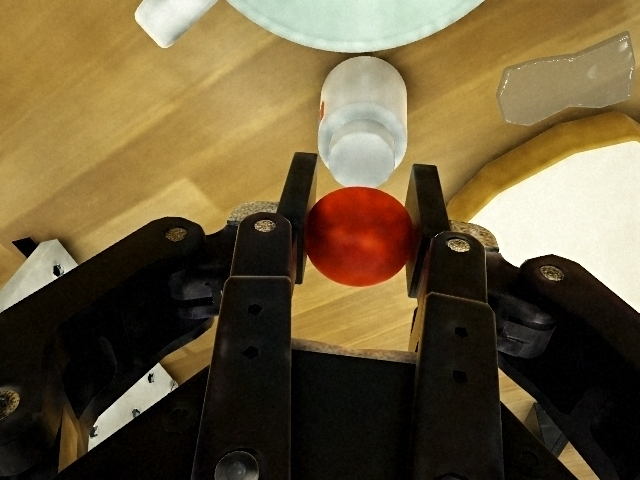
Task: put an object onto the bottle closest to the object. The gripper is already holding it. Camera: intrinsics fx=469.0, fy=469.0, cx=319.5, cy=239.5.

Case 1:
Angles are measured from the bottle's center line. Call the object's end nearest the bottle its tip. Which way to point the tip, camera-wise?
Toward the camera.
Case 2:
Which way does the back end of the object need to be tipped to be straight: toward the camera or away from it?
The back end needs to be tipped away from the camera.
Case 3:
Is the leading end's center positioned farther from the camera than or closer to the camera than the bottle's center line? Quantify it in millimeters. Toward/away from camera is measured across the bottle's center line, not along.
farther, 3 mm
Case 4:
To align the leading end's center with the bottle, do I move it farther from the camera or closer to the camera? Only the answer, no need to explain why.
closer
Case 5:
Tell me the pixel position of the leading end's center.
(358, 231)
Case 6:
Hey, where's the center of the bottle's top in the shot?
(361, 163)
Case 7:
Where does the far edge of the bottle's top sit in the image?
(360, 191)
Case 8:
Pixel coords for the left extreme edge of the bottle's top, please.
(327, 162)
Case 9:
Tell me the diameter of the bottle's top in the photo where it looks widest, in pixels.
69 px
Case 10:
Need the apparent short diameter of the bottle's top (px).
59 px
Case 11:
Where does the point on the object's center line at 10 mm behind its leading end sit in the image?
(357, 254)
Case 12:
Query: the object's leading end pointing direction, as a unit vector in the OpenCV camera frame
[0.10, -0.61, 0.79]
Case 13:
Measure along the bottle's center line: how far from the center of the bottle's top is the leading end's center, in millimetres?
32 mm
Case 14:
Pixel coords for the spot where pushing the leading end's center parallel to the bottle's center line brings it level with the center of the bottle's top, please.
(360, 170)
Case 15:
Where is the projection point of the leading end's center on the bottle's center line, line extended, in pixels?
(359, 223)
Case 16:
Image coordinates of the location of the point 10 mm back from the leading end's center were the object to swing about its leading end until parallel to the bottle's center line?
(357, 255)
